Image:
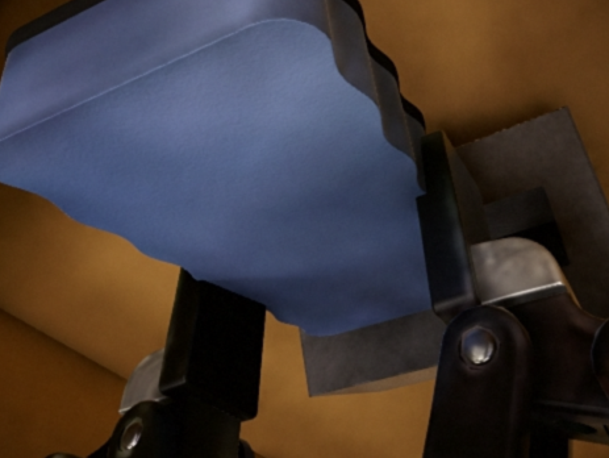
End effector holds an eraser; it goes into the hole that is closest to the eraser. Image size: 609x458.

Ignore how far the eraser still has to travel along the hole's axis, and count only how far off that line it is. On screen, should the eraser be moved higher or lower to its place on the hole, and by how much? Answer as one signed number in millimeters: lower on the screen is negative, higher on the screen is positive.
+13.8 mm
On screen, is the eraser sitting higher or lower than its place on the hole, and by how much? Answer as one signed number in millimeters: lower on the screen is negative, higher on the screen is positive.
-13.8 mm
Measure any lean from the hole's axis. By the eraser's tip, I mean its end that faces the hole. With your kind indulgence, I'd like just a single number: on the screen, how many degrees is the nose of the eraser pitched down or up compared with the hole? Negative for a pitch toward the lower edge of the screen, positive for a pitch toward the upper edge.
-9.4°
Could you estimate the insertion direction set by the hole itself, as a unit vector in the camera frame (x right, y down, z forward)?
[0.45, 0.31, 0.84]
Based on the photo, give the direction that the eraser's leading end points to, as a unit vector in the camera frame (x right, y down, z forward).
[0.40, 0.46, 0.79]
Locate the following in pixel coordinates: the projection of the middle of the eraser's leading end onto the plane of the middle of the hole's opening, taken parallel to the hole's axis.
(404, 281)
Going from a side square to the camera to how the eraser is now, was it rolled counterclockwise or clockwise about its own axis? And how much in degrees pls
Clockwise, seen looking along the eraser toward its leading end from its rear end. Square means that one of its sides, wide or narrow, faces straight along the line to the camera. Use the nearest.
34.7 degrees clockwise
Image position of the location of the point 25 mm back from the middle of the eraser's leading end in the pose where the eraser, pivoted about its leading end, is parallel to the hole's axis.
(358, 264)
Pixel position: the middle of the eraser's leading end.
(397, 279)
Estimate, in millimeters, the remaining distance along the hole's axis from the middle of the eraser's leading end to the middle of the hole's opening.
5.4 mm
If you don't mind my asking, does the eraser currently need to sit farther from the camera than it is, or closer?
closer
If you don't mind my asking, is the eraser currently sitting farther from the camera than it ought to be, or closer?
farther
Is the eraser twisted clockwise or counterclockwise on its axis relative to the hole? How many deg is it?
0.7 degrees counterclockwise
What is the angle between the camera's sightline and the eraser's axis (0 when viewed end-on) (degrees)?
26.3
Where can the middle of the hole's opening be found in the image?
(459, 253)
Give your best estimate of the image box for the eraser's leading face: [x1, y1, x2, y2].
[318, 220, 489, 338]
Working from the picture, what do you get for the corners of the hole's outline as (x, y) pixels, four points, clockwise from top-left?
(365, 244), (543, 185), (572, 264), (381, 318)
